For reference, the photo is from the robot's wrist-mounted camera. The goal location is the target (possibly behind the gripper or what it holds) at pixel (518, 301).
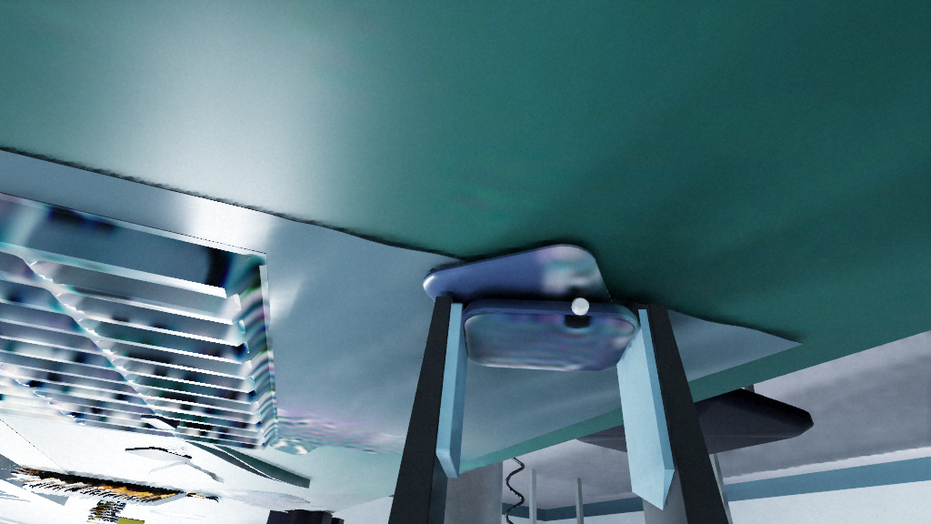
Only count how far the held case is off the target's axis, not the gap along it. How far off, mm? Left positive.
-7.2 mm
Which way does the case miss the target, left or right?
right
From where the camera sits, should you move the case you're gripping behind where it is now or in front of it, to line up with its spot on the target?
In front
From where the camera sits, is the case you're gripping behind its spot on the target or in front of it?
Behind
